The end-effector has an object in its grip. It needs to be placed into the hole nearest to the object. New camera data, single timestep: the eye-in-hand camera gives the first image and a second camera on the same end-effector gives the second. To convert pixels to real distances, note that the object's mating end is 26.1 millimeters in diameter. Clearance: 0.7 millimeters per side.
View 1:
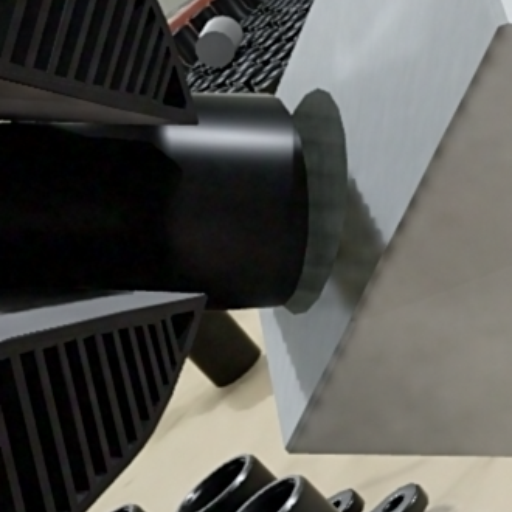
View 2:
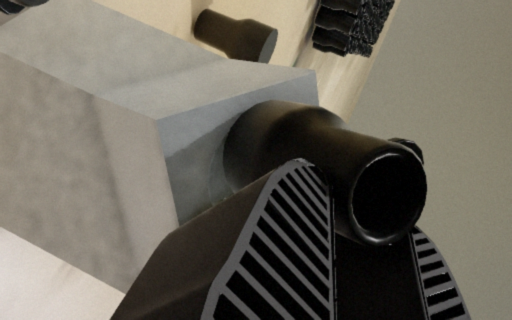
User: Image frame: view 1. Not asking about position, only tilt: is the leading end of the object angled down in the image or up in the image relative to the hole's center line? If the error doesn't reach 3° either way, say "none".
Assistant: Up
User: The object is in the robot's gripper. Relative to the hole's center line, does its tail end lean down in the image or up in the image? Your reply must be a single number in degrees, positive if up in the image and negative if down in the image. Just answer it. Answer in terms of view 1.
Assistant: -7
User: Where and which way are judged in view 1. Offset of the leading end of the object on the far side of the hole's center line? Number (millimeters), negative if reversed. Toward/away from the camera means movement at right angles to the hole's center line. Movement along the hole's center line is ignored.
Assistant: 5.6
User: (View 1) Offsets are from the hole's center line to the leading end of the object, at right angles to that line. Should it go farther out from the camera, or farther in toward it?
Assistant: Farther in toward the camera, 5.6 mm.
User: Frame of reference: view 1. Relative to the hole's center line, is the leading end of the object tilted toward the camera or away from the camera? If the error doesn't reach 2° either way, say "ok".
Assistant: ok
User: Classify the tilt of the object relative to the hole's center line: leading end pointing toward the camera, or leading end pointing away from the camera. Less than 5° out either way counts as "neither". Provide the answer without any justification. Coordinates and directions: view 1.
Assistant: neither
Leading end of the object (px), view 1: [270, 201]
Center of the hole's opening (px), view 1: [305, 201]
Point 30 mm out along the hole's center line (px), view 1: [37, 172]
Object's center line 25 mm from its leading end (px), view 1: [52, 206]
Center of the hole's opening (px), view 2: [257, 173]
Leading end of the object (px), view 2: [273, 154]
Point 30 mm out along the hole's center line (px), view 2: [342, 210]
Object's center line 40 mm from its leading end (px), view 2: [384, 195]
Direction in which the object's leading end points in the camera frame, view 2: [-0.45, -0.18, 0.87]
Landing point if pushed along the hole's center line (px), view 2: [267, 152]
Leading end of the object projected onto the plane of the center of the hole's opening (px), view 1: [290, 203]
